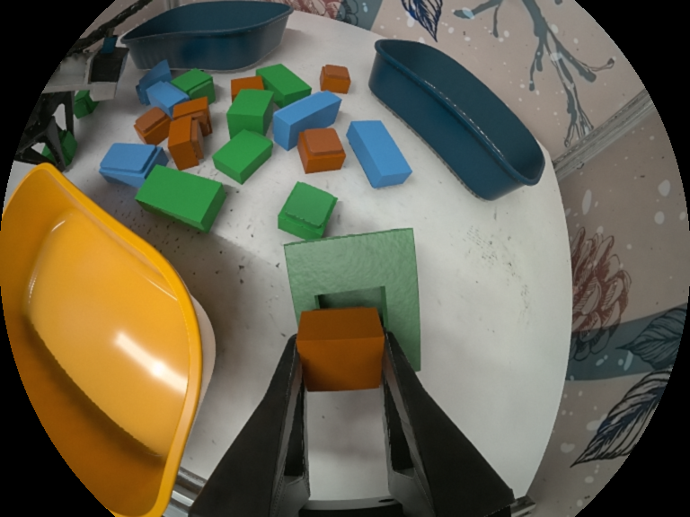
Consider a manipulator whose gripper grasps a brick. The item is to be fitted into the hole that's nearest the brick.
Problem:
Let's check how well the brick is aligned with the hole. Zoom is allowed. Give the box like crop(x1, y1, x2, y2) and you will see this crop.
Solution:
crop(230, 230, 410, 410)
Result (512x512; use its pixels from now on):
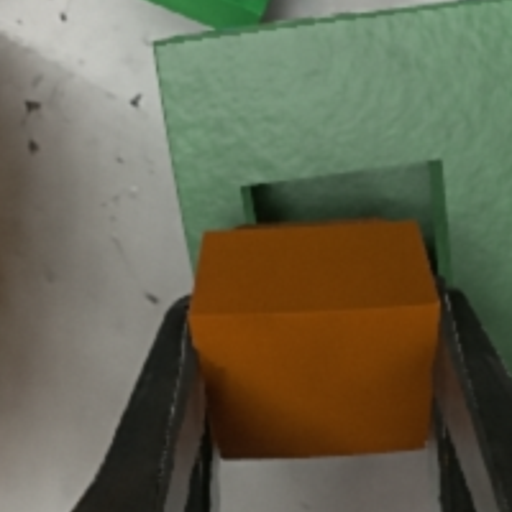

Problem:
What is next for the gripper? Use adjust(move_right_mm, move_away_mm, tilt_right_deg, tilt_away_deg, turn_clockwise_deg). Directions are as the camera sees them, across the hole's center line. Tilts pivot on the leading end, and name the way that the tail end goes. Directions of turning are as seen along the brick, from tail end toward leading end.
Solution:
adjust(7.1, -0.5, 2, -16, -5)

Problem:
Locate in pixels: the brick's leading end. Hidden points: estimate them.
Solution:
(313, 284)

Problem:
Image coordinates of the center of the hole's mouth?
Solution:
(353, 266)

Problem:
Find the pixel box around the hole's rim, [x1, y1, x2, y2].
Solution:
[240, 158, 456, 362]

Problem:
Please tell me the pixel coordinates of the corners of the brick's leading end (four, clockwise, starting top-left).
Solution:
(224, 223), (395, 214), (391, 335), (242, 343)

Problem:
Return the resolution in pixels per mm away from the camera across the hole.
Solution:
5.3

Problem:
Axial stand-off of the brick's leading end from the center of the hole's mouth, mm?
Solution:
4.4 mm

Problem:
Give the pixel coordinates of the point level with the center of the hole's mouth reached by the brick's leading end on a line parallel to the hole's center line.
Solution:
(312, 274)

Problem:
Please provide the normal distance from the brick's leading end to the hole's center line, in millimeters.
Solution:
7.1 mm

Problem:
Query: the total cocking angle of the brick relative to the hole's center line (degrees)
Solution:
16.6°
